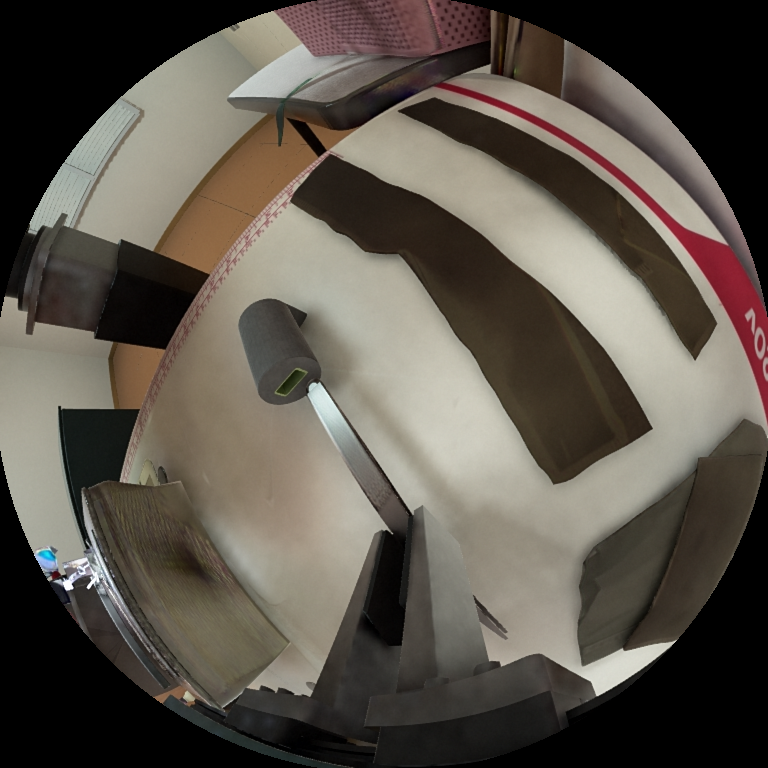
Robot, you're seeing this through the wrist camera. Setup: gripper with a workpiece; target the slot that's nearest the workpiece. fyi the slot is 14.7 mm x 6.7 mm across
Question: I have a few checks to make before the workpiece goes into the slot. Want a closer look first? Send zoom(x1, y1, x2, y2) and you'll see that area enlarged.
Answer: zoom(220, 330, 360, 470)
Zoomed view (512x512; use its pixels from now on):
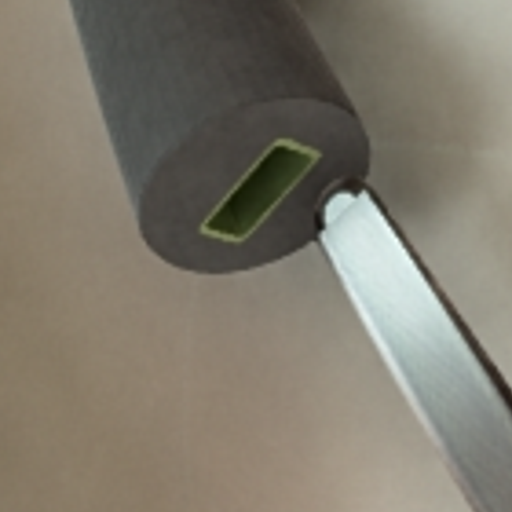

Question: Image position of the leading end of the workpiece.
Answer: (327, 186)

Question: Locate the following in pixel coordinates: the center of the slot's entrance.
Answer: (258, 192)

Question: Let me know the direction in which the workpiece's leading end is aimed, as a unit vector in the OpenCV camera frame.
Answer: [-0.57, -0.76, 0.32]

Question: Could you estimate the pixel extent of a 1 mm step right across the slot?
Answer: 8.3

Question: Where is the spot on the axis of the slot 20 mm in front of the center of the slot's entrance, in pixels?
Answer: (322, 325)

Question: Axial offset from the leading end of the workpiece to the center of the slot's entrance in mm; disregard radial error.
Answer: 1 mm

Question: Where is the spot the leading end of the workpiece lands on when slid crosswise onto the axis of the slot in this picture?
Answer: (262, 200)

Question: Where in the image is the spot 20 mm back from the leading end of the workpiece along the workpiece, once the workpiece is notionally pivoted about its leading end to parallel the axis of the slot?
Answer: (397, 314)

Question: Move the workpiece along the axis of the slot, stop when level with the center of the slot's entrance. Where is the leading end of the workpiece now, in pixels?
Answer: (323, 178)

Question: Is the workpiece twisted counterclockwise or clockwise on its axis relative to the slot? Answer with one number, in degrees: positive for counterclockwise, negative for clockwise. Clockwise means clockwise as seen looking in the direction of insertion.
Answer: -2

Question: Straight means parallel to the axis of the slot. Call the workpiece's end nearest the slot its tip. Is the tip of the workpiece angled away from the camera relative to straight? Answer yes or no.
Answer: no

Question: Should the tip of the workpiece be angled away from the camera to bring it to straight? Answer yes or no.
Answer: yes

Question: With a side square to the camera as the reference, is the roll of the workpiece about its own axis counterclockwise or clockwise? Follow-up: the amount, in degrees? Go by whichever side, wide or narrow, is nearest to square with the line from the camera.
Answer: Counterclockwise, 25°

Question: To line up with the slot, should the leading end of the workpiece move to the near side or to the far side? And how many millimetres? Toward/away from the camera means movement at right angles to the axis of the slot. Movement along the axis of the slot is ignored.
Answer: Near side, 3 mm

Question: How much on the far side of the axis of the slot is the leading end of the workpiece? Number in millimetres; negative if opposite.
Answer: 3
